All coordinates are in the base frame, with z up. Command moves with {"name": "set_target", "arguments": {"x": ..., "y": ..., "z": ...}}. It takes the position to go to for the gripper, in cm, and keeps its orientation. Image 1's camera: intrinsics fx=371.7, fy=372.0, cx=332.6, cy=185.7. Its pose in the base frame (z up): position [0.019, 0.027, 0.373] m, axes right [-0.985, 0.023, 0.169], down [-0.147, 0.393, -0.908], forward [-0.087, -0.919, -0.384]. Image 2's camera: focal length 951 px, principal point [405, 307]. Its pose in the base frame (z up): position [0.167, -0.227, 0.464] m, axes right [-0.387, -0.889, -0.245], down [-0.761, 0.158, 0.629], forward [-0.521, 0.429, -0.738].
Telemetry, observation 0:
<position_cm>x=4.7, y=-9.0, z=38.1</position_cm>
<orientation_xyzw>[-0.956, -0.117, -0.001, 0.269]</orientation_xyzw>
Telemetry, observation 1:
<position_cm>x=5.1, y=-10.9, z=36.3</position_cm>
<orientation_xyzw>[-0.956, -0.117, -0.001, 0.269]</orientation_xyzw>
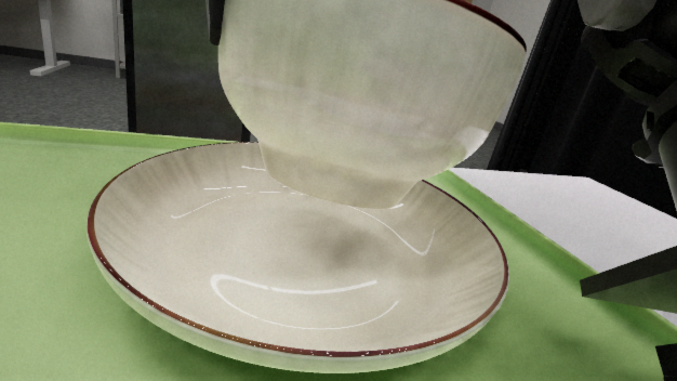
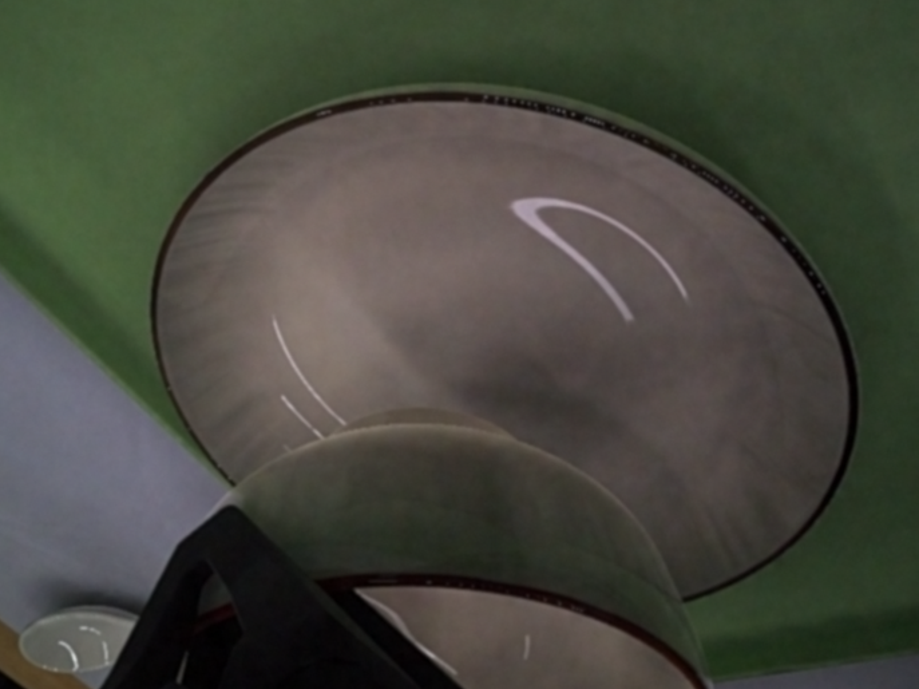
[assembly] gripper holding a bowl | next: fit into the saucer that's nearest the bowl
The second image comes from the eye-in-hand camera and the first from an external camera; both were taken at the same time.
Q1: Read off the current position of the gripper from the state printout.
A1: x=5.1, y=-10.9, z=36.3
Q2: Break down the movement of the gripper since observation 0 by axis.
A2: x=0.4, y=-1.9, z=-1.8
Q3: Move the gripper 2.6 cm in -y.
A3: {"name": "set_target", "arguments": {"x": 5.1, "y": -13.5, "z": 36.3}}
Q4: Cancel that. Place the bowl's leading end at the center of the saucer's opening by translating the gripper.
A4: {"name": "set_target", "arguments": {"x": 5.8, "y": -12.2, "z": 34.7}}
